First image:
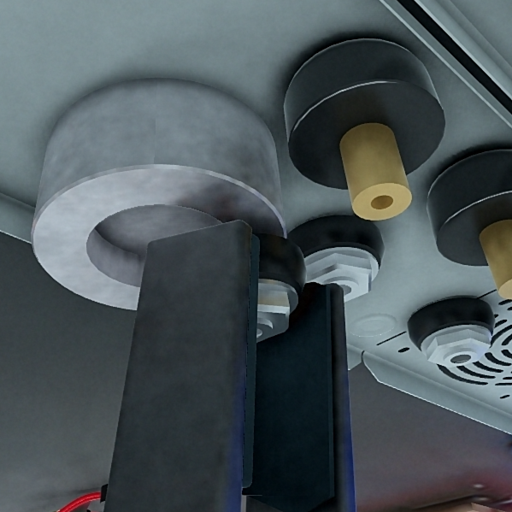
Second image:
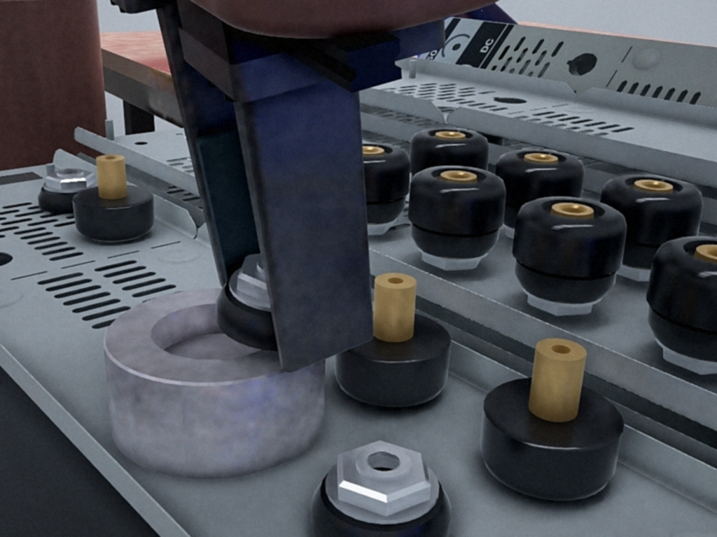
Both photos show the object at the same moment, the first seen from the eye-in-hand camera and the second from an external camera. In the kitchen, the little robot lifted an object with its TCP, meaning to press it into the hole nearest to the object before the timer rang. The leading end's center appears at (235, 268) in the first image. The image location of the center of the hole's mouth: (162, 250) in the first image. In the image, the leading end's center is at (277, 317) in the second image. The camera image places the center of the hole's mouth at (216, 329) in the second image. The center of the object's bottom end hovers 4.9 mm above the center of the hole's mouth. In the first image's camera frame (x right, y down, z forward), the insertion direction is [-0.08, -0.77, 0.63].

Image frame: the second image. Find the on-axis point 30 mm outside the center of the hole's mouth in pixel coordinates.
(212, 214)

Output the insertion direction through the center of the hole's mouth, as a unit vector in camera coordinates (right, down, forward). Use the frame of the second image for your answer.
[-0.03, 0.93, 0.37]

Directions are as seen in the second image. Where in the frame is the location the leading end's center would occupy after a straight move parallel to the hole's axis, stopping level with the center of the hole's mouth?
(277, 335)

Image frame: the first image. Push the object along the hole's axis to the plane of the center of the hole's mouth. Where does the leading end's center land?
(234, 249)

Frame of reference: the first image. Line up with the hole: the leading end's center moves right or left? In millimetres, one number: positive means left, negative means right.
15.6

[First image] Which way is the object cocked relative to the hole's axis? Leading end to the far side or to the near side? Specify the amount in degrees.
near side, 5 deg

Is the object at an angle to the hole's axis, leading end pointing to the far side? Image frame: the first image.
no

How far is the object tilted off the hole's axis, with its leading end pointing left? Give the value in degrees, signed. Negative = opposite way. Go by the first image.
5

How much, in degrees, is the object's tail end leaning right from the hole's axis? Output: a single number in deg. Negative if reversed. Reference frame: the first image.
5

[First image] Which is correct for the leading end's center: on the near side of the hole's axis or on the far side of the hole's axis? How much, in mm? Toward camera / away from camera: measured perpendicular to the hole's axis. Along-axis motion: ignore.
far side, 0.5 mm
